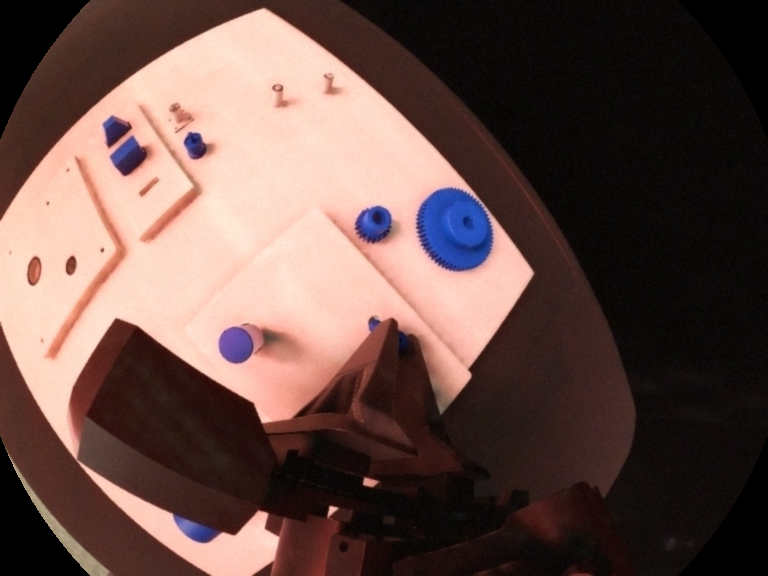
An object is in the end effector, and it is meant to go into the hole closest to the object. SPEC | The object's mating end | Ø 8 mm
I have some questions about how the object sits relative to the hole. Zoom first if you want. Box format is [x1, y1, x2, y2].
[320, 270, 420, 370]
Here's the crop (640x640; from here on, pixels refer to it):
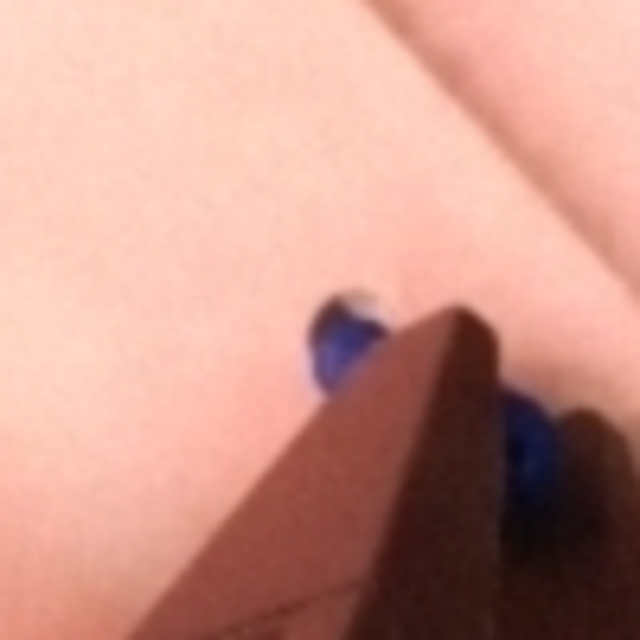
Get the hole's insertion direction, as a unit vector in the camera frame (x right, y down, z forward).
[-0.31, 0.10, 0.94]
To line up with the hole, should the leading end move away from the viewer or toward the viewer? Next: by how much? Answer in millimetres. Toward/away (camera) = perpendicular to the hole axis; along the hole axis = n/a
away, 0.9 mm
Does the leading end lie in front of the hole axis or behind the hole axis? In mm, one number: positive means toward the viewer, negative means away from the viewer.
+0.9
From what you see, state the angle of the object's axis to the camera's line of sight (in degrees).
28.9°
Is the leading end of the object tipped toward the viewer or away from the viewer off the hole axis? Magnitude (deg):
Can't tell exactly from this view: somewhere between 30.0° toward and 29.0° away. A closer look or another angle would help.
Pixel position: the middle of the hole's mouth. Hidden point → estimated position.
(357,339)
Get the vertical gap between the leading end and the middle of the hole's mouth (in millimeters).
1.8 mm
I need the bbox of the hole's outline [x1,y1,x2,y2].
[310, 291, 404, 389]
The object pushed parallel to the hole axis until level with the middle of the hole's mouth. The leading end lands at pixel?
(347,357)
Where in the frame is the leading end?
(352,357)
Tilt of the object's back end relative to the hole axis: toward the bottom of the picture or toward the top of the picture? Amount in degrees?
Can't tell exactly from this view: probably between 2.0° up and 57.0° down. A closer look or another angle would help.
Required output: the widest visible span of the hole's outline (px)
98 px
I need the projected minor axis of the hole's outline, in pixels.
93 px
